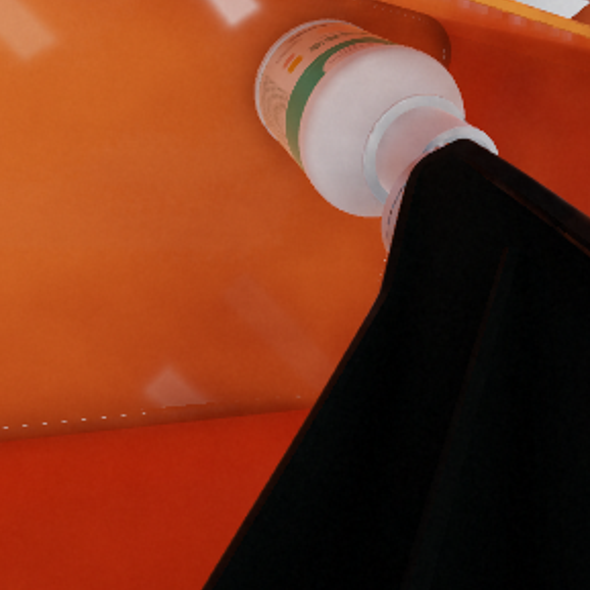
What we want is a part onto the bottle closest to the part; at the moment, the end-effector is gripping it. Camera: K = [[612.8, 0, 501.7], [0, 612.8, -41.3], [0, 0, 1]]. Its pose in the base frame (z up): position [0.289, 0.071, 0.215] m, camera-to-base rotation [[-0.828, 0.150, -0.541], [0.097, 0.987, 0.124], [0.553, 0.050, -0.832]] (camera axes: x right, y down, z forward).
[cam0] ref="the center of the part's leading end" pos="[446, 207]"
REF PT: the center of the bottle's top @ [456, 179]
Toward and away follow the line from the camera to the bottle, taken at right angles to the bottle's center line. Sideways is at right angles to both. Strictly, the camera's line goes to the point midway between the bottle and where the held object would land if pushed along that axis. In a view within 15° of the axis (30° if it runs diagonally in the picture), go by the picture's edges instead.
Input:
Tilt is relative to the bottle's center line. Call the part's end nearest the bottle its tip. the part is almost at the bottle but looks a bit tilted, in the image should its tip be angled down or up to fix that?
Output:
its tip should be angled down.
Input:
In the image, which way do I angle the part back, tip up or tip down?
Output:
Tip down
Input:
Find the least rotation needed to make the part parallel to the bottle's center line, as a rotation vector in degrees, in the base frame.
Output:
[4, -3, 0]
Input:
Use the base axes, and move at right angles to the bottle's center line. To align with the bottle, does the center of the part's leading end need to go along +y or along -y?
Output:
-y
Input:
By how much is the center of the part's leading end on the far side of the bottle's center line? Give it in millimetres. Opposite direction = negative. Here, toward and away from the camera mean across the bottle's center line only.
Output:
-2.1
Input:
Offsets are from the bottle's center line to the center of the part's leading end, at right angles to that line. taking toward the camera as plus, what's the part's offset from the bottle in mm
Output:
+2.1 mm
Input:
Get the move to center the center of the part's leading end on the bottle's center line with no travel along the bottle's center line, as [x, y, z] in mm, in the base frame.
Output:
[-5.8, -2.2, 0.0]
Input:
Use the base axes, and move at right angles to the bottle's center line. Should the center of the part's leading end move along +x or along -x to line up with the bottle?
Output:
-x
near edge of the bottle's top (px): [421, 151]
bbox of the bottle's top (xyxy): [408, 127, 500, 231]
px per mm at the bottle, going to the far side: 3.7
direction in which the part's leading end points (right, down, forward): [-0.51, -0.12, 0.85]
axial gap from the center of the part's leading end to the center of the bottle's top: 5.3 mm
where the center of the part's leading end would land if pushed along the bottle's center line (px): [434, 198]
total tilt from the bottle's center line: 4.7°
